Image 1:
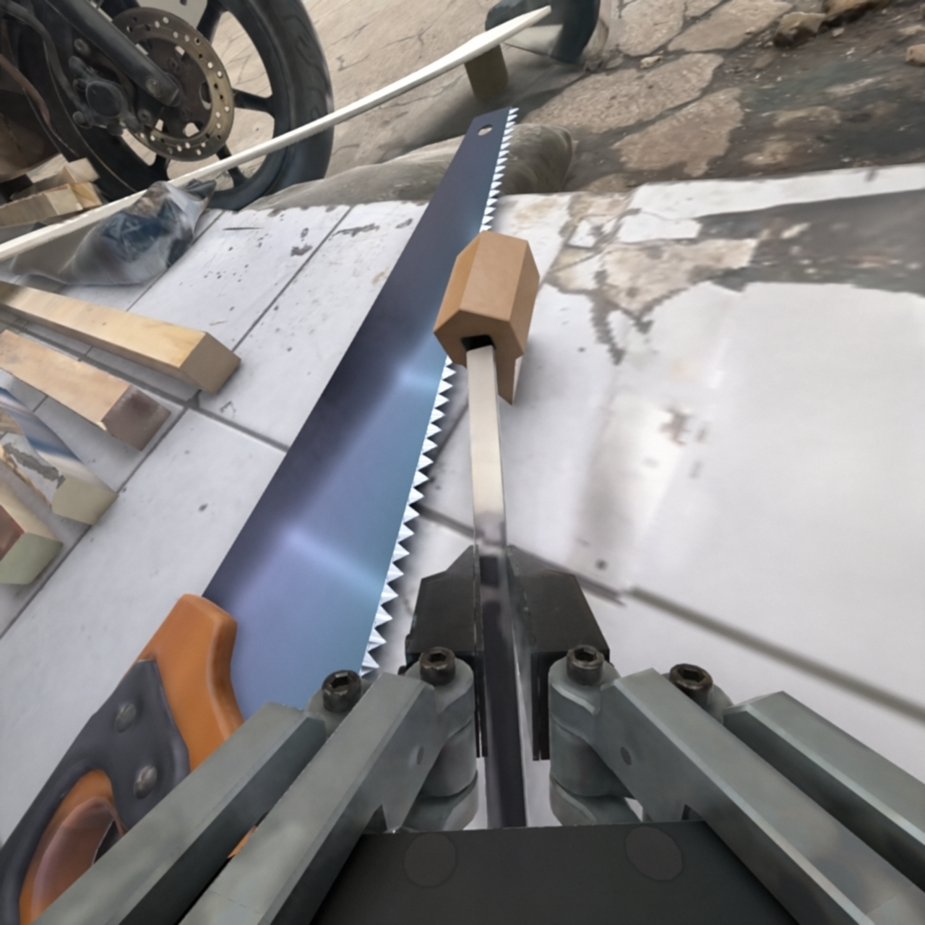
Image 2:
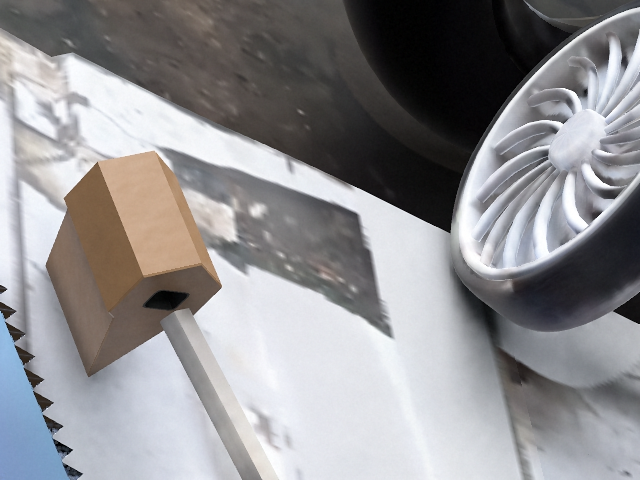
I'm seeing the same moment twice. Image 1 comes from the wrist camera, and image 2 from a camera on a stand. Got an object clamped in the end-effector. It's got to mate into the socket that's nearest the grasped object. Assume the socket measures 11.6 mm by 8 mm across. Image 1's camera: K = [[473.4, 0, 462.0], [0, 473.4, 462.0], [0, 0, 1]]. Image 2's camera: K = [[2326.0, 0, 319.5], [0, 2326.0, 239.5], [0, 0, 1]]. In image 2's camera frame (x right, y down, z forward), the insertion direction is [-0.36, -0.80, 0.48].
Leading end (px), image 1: x=480, y=353
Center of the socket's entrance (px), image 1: x=478, y=343
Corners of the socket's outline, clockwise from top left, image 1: x=459, y=338, x=488, y=334, x=496, y=349, x=468, y=353
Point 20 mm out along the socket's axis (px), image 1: x=466, y=388
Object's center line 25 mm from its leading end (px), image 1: x=484, y=410
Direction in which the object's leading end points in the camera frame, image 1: [-0.03, -0.88, 0.47]
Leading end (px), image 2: x=173, y=313
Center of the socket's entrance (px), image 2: x=166, y=300
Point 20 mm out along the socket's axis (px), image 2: x=189, y=358
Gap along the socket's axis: 4.0 mm
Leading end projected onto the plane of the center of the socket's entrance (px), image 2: x=169, y=302
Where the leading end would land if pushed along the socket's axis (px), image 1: x=482, y=344

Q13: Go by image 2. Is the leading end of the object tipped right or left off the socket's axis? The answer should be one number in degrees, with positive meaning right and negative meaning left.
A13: -5

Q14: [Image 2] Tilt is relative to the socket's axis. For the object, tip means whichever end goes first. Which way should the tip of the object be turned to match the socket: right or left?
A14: Right

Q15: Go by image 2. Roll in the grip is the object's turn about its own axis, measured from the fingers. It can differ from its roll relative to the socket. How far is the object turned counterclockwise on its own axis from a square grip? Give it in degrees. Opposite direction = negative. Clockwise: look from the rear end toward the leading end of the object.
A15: 10

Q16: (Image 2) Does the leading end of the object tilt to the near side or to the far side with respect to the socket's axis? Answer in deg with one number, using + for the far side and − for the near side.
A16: -13

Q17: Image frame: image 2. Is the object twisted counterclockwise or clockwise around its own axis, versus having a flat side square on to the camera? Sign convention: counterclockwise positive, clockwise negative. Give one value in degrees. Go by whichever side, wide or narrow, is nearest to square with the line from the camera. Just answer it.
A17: 28

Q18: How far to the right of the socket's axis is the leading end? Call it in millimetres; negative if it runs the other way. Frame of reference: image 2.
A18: 0.6

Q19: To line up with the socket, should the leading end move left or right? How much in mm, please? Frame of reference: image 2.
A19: 0.6 mm left

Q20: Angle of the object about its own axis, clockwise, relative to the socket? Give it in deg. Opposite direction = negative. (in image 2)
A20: 11

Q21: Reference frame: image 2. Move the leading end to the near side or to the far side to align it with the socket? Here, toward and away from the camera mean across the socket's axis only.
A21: Near side

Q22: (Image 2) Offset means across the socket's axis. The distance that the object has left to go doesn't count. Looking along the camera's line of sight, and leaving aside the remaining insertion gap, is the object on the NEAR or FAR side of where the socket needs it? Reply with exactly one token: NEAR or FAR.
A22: FAR
